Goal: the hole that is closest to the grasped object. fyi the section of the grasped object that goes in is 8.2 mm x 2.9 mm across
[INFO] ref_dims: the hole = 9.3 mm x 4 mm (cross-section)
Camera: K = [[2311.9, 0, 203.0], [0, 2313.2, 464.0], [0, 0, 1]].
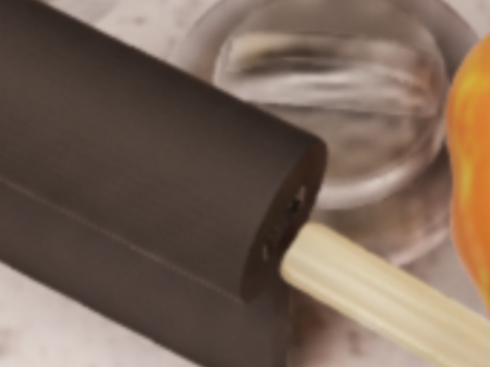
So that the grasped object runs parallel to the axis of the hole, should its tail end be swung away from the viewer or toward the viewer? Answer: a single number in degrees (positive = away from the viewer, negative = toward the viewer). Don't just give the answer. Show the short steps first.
If it were straight, the grasped object would be seen about 77° from end-on
It's seen about 83° from end-on
Its tail end leans 83 - 77 = 6° away from the viewer, so its leading end points toward the viewer
Answer: -6
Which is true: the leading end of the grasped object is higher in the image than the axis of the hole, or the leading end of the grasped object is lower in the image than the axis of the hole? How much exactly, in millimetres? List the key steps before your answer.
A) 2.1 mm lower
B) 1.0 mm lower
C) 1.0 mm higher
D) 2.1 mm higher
Leading end at (293, 245), hole at (284, 222)
Gap along the axis ≈ 2.5 mm
Pushed straight in, it lands at (275, 236)
Its miss has a component of 16.4 px toward the bottom of the picture
Scale that way ≈ 7.97 px/mm
Offset = 16.4 / 7.97 = 2.1 mm
Answer: A
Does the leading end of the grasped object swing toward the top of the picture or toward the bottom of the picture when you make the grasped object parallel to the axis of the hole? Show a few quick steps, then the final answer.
Leading end at (293, 245)
20 mm back along its center line: (431, 324)
If it were straight, that would be at (433, 316)
The difference has a component of 8.5 px toward the bottom of the picture
At about 8.07 px/mm, that's 8.5 / 8.07 = 1.1 mm
Its tail end leans asin(1.1 / 20) = 3° that way, so its leading end points toward the top of the picture
Answer: Down
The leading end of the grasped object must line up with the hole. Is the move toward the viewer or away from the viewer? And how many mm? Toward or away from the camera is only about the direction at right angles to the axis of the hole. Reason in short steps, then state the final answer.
Leading end at (293, 245), hole at (284, 222)
Gap along the axis ≈ 2.5 mm
Pushed straight in, it lands at (275, 236)
Its miss has a component of 1.5 px toward the viewer
Scale that way ≈ 1.82 px/mm
Offset = 1.5 / 1.82 = 0.8 mm
Answer: Away, 0.8 mm
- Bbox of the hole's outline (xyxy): [266, 186, 302, 258]
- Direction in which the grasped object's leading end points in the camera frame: [-0.86, -0.50, 0.10]
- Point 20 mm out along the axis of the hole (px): (424, 292)
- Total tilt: 7 degrees
